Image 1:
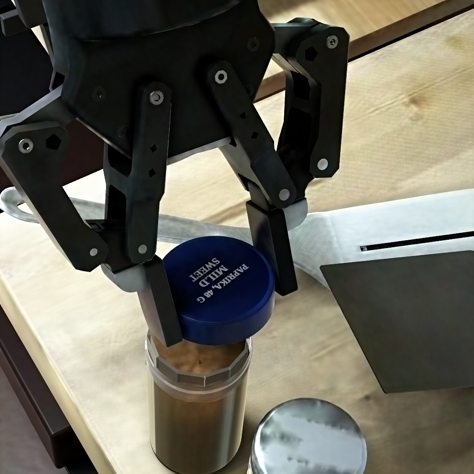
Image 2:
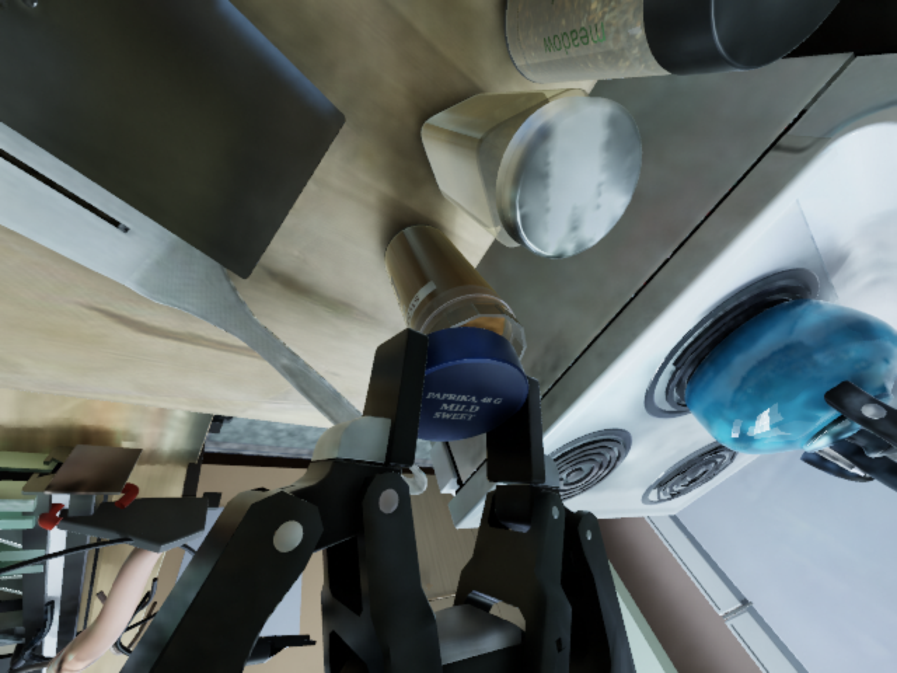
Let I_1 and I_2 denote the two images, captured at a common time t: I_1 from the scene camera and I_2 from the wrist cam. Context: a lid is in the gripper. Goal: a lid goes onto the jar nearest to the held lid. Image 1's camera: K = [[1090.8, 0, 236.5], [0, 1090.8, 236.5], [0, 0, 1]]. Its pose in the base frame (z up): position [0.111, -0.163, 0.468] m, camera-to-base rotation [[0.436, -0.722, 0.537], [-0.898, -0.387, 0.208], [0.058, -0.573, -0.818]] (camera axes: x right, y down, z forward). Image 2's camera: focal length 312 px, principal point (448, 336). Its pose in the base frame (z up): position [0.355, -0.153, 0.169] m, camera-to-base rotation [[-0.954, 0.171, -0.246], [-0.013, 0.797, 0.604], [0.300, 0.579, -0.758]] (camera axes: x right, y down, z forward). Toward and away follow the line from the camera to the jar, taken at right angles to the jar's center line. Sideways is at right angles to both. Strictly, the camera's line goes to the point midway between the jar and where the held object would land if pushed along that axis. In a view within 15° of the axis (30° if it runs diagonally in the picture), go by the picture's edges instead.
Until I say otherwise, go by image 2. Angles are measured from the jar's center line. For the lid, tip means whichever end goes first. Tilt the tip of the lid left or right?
Left

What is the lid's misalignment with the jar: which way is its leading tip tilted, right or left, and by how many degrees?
Right, 9 degrees

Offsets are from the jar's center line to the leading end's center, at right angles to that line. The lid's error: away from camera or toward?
Toward the camera.

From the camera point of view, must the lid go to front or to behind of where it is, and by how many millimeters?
To behind, 5.3 mm

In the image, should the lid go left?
No

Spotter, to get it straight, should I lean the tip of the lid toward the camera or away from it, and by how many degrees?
Away from the camera, 3°
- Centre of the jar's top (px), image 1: (199, 331)
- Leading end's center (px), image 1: (215, 299)
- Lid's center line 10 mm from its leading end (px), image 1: (215, 282)
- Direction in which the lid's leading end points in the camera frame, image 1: [-0.02, 0.70, 0.72]
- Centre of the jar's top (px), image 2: (478, 358)
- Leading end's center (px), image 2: (453, 375)
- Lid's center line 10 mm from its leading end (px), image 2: (458, 398)
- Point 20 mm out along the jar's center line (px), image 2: (499, 394)
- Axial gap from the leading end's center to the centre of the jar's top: 0.0069 m
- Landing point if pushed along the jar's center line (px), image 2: (448, 363)
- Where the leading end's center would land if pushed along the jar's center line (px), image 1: (214, 308)

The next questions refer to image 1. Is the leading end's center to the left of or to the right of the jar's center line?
Right

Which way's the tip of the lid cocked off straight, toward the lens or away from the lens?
Toward

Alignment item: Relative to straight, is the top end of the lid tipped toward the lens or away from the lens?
The top end is tipped 9° away from the lens.
